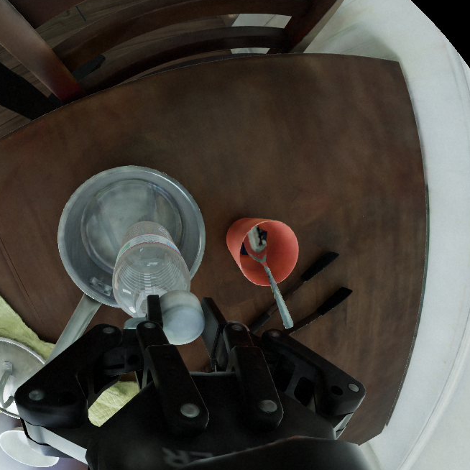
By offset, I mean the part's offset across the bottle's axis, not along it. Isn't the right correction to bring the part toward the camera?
No
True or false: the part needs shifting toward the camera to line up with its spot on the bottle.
False
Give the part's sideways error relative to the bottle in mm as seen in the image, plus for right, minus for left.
+14.2 mm
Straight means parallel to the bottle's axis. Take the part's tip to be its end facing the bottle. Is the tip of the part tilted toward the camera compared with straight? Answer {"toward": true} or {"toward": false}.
{"toward": true}
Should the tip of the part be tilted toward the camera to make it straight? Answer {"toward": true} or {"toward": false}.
{"toward": false}
